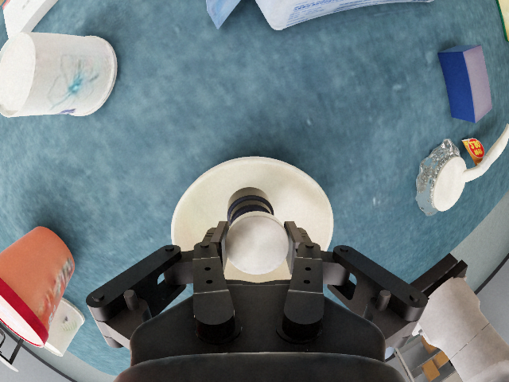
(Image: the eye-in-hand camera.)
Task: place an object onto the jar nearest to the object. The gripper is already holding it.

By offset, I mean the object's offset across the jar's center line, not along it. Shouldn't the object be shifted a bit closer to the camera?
No

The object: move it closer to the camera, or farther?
Farther

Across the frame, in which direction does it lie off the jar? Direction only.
right

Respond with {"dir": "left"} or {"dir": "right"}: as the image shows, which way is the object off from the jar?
{"dir": "right"}

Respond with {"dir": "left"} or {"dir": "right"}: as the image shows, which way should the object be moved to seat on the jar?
{"dir": "left"}

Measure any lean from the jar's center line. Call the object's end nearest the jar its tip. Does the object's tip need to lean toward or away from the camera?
It needs to lean toward the camera.

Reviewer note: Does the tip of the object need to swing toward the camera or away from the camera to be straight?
The tip needs to swing 16° toward the camera.

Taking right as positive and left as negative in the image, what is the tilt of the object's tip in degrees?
3°
